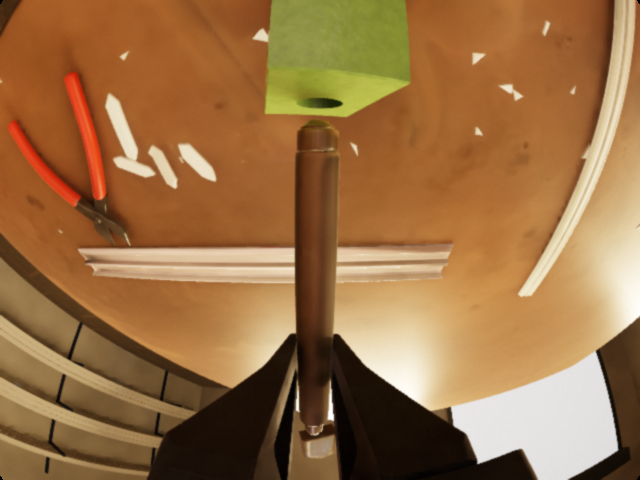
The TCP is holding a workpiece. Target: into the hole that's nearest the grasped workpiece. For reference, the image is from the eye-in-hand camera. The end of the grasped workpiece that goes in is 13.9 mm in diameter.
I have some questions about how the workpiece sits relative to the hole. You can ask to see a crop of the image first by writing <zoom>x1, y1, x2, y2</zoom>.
<zoom>190, 90, 400, 300</zoom>
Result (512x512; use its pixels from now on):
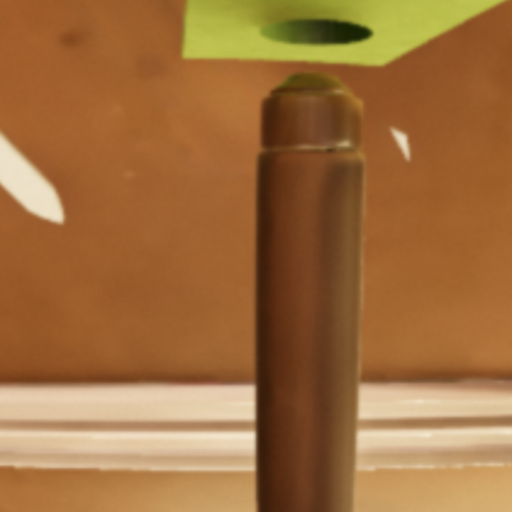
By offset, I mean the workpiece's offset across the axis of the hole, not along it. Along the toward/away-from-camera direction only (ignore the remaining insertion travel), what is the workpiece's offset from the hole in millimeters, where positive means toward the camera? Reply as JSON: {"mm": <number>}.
{"mm": 4.6}
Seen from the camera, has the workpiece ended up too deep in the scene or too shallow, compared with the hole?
Too shallow
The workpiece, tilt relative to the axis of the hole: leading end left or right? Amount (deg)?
0 deg
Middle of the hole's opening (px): (316, 33)
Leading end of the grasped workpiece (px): (312, 76)
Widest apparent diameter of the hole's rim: 114 px
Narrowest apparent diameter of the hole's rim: 26 px
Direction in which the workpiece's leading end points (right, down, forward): [0.02, -0.96, -0.28]
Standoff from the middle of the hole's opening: 7.0 mm
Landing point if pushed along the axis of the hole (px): (313, 25)
